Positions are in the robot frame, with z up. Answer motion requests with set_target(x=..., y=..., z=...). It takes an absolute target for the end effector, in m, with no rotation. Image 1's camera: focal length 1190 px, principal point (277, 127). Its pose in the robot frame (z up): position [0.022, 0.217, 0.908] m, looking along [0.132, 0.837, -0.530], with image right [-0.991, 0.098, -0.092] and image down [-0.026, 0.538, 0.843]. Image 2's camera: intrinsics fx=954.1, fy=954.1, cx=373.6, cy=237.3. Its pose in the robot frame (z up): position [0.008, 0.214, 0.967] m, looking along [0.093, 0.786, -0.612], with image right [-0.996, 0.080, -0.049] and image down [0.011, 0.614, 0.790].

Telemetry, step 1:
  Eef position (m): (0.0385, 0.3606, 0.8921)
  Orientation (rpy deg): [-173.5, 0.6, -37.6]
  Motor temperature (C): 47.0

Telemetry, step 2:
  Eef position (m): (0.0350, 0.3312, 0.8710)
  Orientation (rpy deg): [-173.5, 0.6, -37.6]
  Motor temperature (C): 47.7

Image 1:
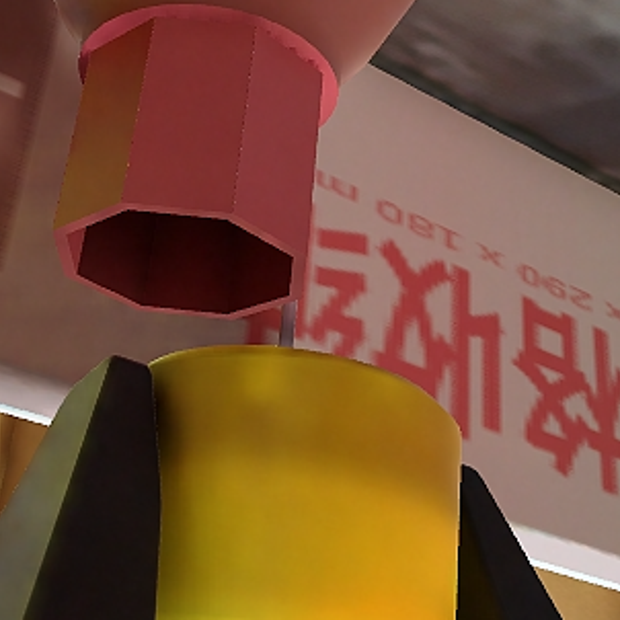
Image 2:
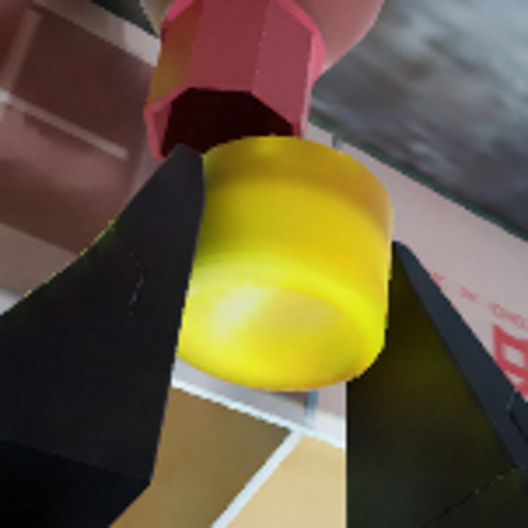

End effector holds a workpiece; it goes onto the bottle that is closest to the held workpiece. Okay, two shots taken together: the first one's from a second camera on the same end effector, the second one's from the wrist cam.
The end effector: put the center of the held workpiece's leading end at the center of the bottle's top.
set_target(x=0.0481, y=0.3325, z=0.8559)
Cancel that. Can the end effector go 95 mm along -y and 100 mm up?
set_target(x=0.0350, y=0.2362, z=0.9710)
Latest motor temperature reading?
47.7 C
